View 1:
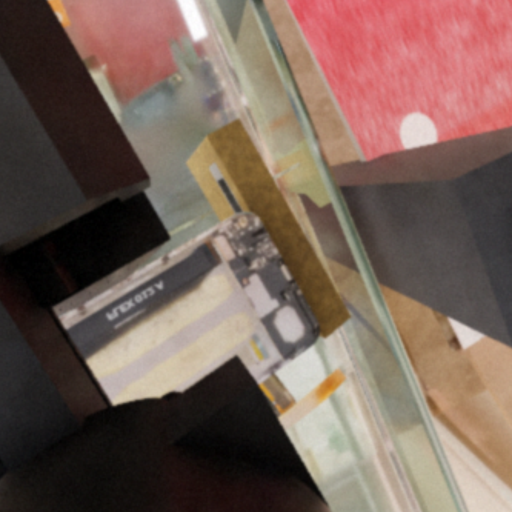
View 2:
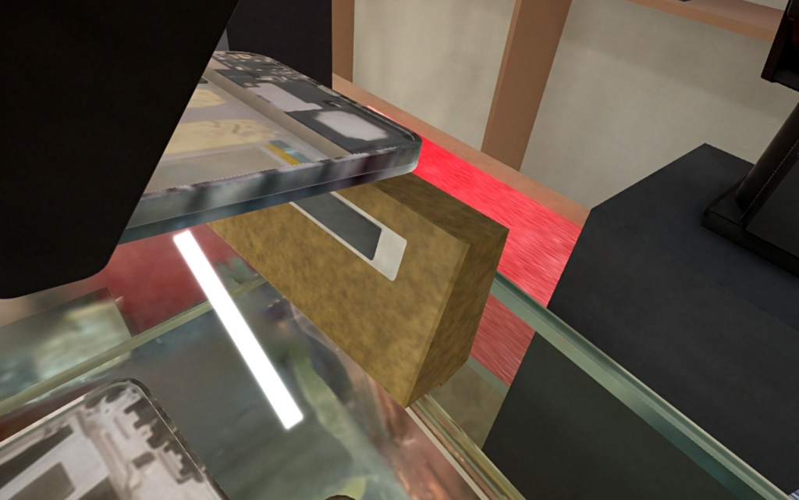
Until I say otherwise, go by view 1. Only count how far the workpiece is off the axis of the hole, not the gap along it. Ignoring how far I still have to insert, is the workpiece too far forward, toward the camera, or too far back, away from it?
It's too far forward.

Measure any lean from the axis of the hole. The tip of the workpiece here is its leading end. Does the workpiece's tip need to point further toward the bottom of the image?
No

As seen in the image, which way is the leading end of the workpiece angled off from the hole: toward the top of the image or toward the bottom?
bottom

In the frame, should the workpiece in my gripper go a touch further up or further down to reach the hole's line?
up

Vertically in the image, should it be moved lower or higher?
Higher

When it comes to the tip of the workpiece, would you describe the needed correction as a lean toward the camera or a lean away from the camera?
Away

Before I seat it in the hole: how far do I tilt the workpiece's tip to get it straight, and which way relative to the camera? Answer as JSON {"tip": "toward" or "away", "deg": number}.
{"tip": "away", "deg": 5}

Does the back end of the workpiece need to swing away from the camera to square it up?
No
